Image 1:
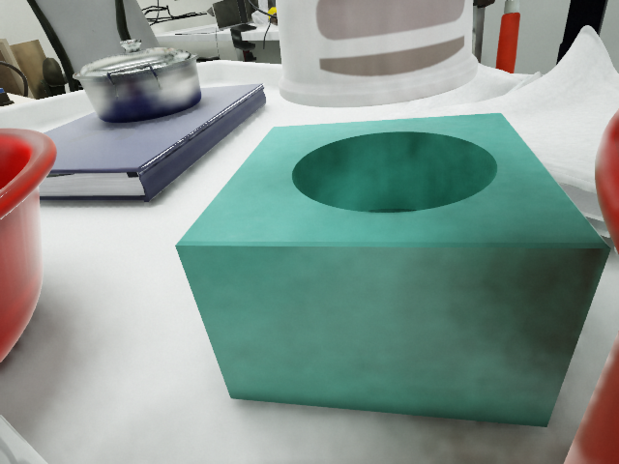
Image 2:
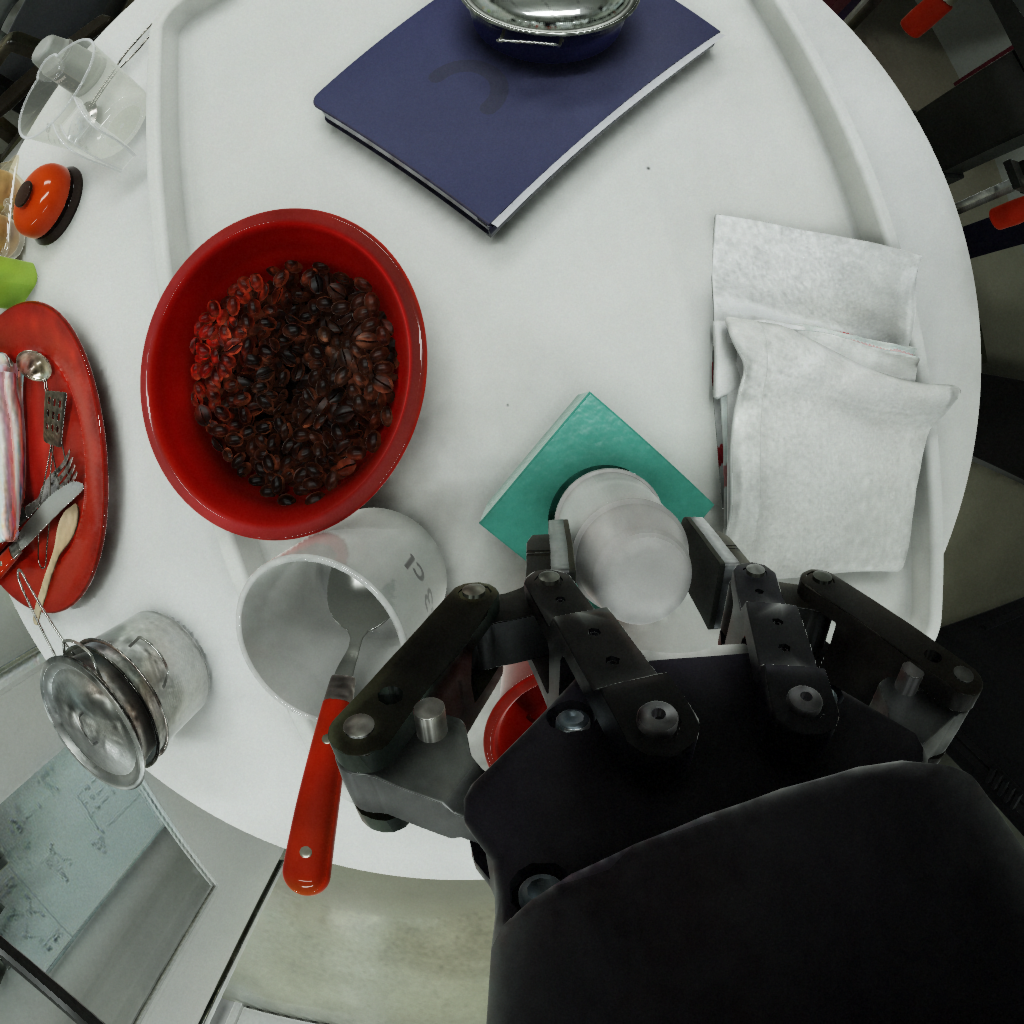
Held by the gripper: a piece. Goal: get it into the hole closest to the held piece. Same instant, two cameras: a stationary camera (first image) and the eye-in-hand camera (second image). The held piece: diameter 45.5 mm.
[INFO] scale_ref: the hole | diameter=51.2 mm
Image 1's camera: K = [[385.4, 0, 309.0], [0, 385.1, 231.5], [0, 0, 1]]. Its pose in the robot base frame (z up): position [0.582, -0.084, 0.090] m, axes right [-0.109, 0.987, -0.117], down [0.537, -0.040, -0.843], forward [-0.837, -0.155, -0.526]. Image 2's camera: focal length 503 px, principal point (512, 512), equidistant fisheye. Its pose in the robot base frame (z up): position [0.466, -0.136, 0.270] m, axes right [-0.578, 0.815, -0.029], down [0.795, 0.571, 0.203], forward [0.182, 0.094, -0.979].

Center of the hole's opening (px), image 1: (389, 163)
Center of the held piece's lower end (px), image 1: (373, 80)
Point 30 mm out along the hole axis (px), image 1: (388, 36)
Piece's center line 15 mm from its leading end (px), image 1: (371, 8)
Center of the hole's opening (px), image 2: (604, 521)
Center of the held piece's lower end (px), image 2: (609, 523)
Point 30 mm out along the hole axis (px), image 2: (615, 538)
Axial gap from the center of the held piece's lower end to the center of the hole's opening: 20.6 mm
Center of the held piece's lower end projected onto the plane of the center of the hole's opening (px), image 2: (602, 512)
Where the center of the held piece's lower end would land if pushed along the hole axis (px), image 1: (376, 161)
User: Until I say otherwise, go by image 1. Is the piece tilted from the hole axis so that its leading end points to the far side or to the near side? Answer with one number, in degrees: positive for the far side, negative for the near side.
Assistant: 1
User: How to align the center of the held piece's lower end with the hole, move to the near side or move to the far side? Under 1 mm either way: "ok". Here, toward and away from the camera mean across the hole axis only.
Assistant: Near side
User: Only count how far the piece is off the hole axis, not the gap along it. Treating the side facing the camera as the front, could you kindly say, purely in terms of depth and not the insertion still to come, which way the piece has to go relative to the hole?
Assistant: Toward the front
